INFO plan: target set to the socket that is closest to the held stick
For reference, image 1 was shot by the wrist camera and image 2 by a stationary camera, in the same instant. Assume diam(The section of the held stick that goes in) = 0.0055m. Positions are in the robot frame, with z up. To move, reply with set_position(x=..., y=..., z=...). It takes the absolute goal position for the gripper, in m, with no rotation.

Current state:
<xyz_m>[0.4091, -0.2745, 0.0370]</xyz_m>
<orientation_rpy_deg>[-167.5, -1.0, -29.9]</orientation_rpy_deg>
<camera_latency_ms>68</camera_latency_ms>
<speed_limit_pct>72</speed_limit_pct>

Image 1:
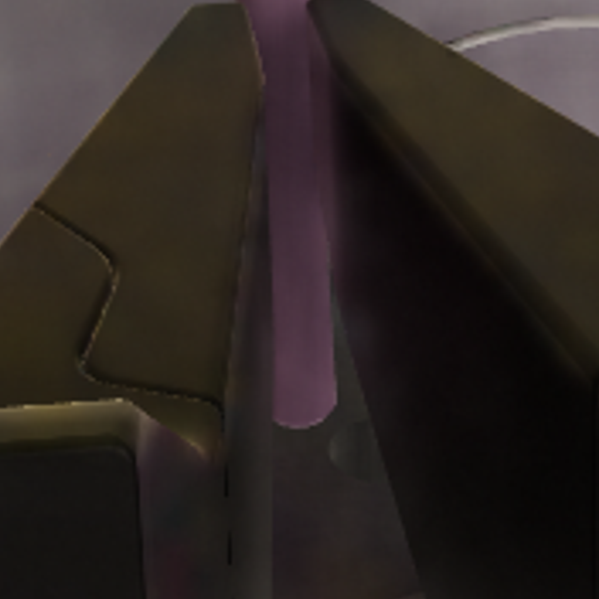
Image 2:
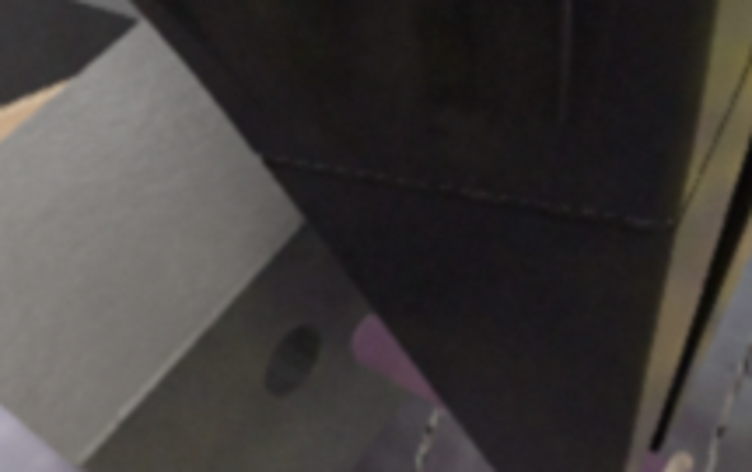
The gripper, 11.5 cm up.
set_position(x=0.4091, y=-0.2745, z=0.1520)
